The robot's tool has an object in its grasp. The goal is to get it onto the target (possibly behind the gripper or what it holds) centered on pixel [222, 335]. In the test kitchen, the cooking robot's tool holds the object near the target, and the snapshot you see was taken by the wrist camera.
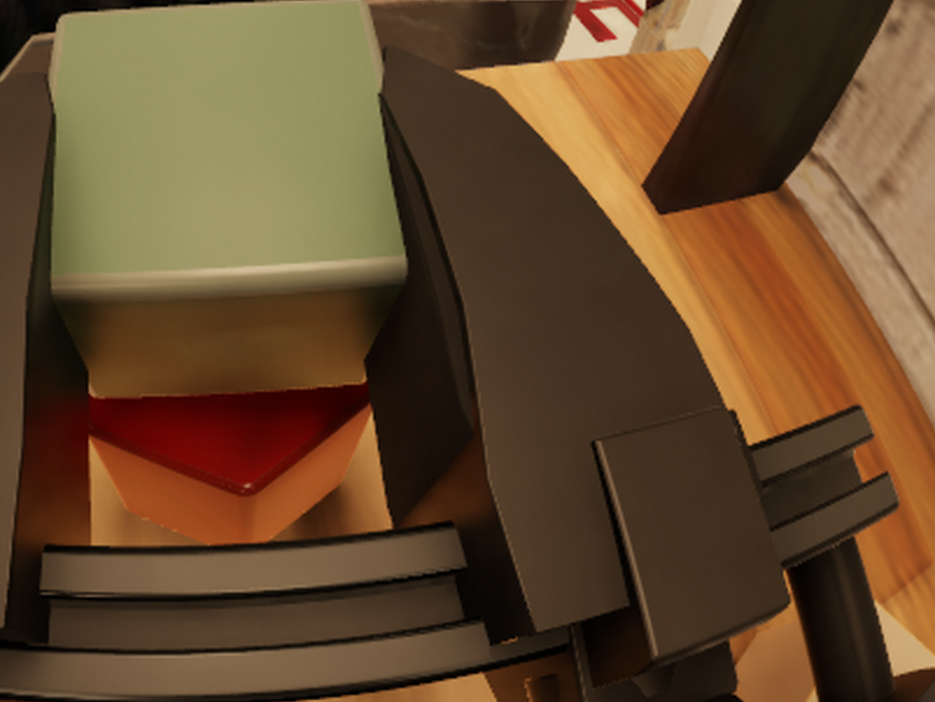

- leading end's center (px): (223, 273)
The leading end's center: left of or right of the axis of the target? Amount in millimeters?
right, 1 mm
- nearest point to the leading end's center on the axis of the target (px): (218, 276)
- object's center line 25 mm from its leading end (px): (214, 145)
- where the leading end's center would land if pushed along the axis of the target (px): (226, 333)
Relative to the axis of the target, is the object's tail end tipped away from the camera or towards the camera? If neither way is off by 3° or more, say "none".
towards
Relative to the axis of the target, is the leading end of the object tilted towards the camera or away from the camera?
away
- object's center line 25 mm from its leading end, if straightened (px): (212, 109)
